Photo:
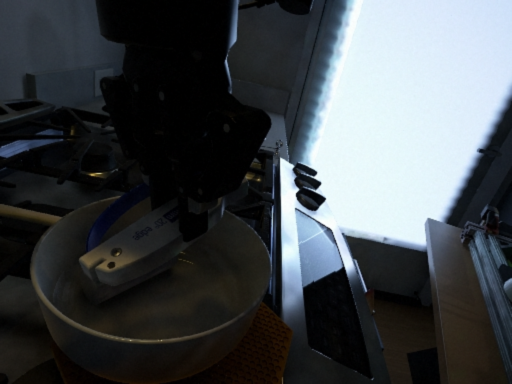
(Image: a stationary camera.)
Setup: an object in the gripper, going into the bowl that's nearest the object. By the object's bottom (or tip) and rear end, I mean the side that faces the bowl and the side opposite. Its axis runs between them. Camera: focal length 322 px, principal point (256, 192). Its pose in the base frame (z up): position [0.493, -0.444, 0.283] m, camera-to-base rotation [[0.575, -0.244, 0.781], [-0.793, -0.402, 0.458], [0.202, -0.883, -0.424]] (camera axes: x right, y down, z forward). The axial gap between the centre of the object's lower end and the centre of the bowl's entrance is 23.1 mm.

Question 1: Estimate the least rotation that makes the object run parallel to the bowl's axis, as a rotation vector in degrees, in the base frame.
[-5, 17, 0]

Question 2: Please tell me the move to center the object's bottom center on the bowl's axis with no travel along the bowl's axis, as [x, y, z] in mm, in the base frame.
[-7.8, -3.6, 0.0]

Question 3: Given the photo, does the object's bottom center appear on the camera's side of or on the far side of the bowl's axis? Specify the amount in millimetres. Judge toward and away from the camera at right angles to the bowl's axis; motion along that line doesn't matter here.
8.0 mm to the far side

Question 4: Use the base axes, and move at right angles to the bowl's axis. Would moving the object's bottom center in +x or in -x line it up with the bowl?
-x

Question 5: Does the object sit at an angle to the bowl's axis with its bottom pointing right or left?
Right

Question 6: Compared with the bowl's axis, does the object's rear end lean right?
No

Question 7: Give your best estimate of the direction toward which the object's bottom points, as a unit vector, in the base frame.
[0.30, 0.08, -0.95]

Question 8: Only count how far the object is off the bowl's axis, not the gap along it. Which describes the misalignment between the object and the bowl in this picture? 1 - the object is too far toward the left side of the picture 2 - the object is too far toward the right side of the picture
2

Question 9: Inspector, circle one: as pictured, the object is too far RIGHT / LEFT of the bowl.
Right

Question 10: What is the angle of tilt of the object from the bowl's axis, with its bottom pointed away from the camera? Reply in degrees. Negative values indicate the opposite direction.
+15

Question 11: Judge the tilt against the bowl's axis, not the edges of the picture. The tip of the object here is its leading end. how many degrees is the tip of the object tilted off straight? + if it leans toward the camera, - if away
-15°

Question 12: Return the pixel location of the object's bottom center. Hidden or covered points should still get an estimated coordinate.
(171, 217)

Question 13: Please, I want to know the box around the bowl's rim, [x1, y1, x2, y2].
[35, 195, 268, 338]

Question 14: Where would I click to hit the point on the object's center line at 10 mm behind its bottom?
(170, 208)

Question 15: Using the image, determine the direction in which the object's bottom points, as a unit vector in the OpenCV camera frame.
[-0.09, 0.74, 0.67]

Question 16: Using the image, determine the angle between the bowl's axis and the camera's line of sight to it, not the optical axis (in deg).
53

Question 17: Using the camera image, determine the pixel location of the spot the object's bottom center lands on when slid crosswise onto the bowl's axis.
(166, 222)

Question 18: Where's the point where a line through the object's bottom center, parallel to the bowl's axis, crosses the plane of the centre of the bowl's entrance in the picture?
(168, 241)

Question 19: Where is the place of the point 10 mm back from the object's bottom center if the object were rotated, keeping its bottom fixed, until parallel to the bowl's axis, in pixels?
(172, 206)
